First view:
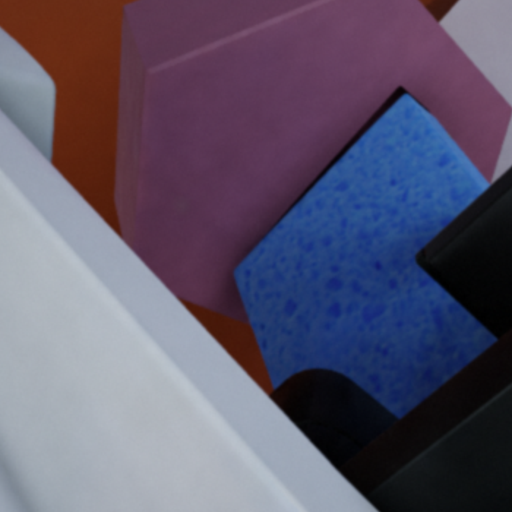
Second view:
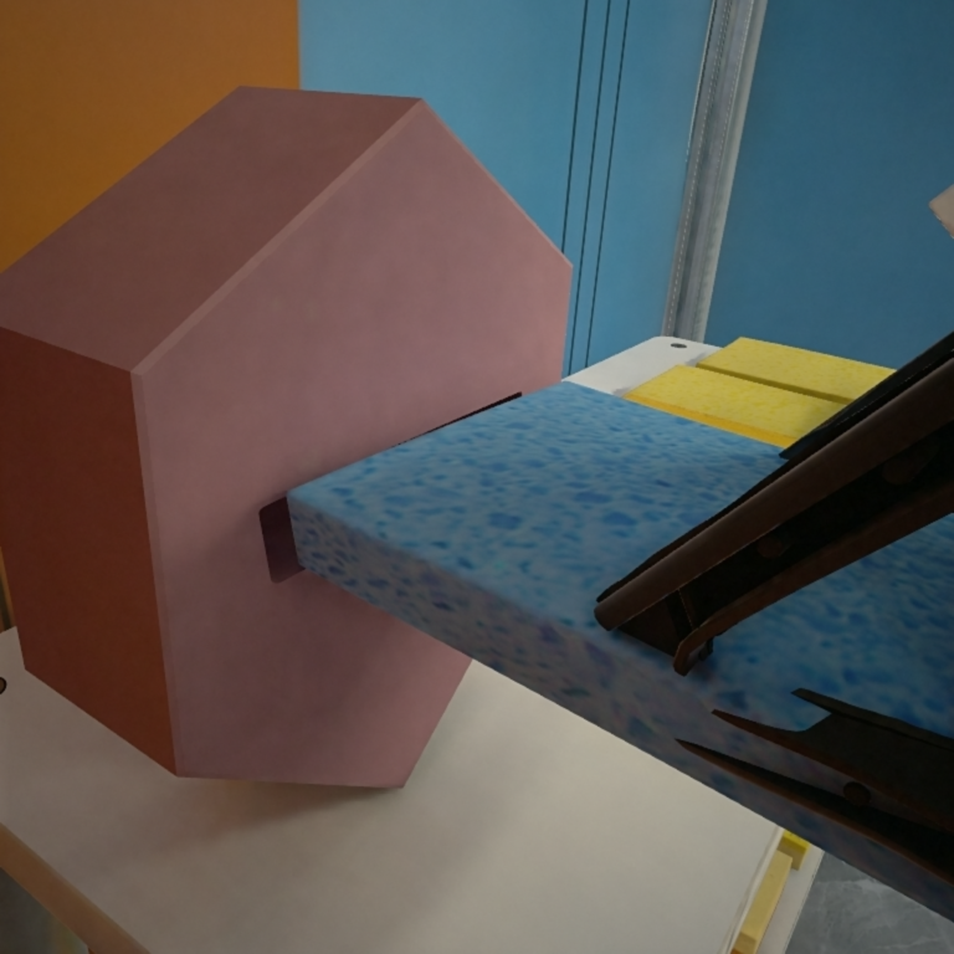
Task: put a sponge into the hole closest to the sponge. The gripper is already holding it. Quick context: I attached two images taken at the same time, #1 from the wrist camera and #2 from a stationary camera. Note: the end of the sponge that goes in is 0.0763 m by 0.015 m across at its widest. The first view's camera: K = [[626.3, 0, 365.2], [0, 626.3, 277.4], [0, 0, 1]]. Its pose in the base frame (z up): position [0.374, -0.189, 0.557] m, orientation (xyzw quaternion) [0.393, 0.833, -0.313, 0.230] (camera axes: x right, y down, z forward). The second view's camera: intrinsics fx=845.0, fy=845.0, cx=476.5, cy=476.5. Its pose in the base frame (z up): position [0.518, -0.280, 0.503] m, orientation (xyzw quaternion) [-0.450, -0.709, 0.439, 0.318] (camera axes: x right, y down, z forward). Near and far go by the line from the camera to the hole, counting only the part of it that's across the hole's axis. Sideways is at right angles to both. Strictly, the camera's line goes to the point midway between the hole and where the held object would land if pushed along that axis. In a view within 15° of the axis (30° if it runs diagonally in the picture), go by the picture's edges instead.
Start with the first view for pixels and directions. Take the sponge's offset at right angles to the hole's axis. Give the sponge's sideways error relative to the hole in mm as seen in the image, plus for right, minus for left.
-1.4 mm
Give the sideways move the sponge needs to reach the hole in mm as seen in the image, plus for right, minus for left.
+1.4 mm
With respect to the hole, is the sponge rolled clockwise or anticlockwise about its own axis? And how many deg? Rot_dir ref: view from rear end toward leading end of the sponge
anticlockwise, 1°
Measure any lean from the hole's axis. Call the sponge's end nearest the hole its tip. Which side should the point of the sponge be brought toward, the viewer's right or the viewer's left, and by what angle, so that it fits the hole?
The viewer's left, 3°
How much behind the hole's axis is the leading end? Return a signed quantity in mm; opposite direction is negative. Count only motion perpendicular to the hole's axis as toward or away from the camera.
-5.0
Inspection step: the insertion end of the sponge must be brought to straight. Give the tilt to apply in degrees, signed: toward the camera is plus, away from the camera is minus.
-2°
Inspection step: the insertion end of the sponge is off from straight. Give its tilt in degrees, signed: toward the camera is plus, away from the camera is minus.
2°
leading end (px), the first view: (327, 195)
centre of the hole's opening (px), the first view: (330, 192)
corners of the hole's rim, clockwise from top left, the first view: (400, 83), (431, 112), (271, 282), (236, 266)
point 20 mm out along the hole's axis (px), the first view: (354, 230)
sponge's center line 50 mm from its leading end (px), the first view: (390, 318)
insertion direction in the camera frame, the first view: [-0.38, -0.64, 0.66]
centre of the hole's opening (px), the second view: (414, 474)
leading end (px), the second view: (443, 458)
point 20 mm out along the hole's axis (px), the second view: (501, 505)
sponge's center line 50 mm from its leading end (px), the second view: (691, 557)
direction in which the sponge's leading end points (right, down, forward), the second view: [-0.78, -0.32, 0.54]
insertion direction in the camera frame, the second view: [-0.82, -0.28, 0.50]
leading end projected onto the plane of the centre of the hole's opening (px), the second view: (415, 449)
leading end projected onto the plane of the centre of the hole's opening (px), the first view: (319, 183)
